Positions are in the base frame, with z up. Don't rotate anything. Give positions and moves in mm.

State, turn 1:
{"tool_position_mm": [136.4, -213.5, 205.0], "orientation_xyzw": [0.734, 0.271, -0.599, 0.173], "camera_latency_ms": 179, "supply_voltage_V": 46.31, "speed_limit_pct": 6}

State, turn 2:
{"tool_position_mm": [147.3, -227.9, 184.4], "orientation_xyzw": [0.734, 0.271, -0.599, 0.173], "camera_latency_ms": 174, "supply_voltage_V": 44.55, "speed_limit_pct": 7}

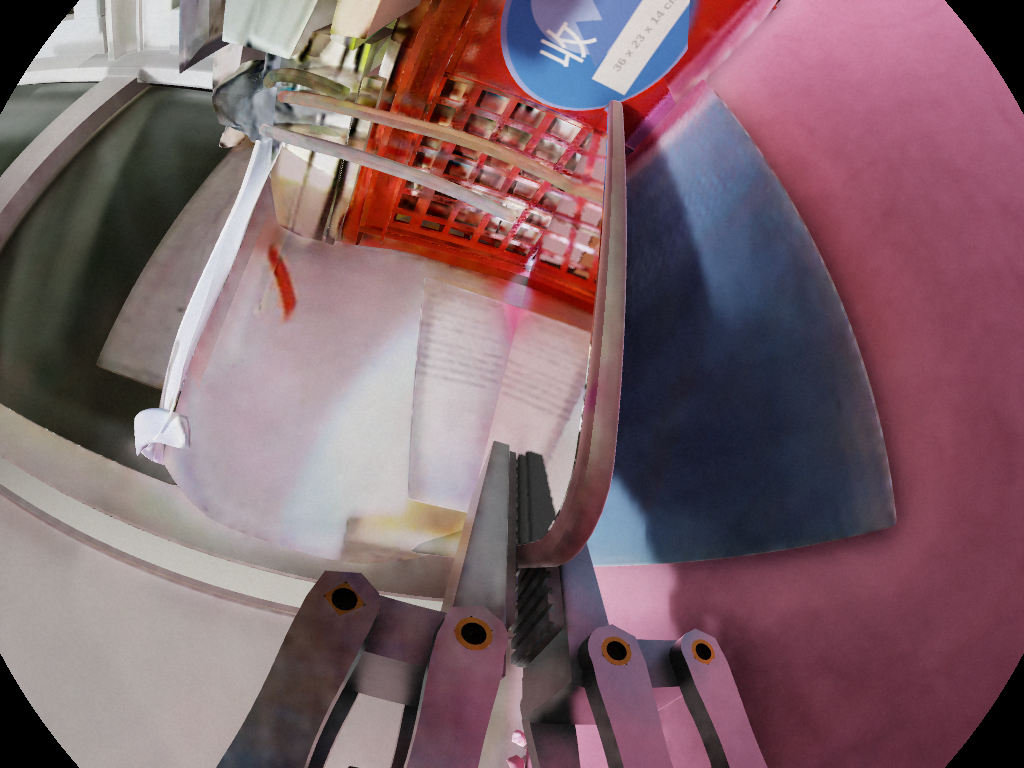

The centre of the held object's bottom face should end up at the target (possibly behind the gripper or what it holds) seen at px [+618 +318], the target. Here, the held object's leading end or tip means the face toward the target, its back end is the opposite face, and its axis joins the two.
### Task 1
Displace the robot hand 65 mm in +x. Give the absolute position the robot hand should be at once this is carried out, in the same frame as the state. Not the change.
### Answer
[212.3, -227.9, 184.4]
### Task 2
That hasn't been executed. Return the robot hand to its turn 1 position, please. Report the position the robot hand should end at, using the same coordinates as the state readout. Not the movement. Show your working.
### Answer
Now at [147.3, -227.9, 184.4]
Move by [-10.9, 14.4, 20.6]
x: 147.3 - 10.9 = 136.4
y: -227.9 + 14.4 = -213.5
z: 184.4 + 20.6 = 205.0
So: [136.4, -213.5, 205.0]
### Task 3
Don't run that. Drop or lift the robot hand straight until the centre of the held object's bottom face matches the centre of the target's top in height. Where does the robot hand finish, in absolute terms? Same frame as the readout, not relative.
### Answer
[147.3, -227.9, 161.0]
